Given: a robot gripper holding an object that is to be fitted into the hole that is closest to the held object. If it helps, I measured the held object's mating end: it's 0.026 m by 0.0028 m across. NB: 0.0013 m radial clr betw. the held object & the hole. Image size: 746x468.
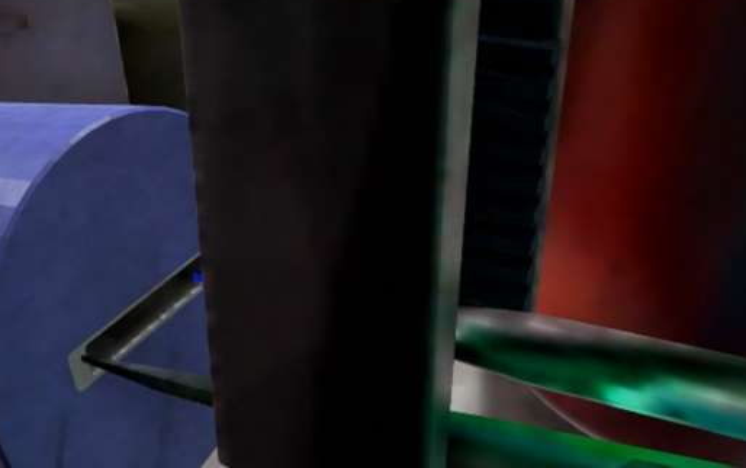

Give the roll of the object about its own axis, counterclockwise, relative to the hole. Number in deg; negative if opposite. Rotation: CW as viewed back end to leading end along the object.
-2

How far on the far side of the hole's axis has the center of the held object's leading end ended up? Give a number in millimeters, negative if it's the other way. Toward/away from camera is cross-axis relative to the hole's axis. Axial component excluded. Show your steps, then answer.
Leading end at [137, 313], hole at [152, 310]
Gap along the axis ≈ 1.3 mm
Pushed straight in, it lands at [131, 312]
Its miss has a component of 19.7 px toward the camera
Scale that way ≈ 4.34 px/mm
Offset = 19.7 / 4.34 = 4.5 mm
Final answer: -4.5

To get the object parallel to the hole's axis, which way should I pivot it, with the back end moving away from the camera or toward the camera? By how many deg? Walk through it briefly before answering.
If it were straight, the object would be seen about 48° from end-on
It's seen about 49° from end-on
Its back end leans 49 - 48 = 1° away from the camera, so its leading end points toward the camera
Final answer: Toward, 1°

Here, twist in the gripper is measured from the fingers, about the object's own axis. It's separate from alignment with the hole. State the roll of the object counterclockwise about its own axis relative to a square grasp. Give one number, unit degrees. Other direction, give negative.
-1
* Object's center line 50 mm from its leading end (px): [456, 386]
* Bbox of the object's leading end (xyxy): [81, 273, 185, 361]
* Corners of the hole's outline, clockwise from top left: [83, 346], [203, 252], [209, 280], [93, 377]
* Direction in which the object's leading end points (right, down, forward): [-0.78, -0.03, 0.63]
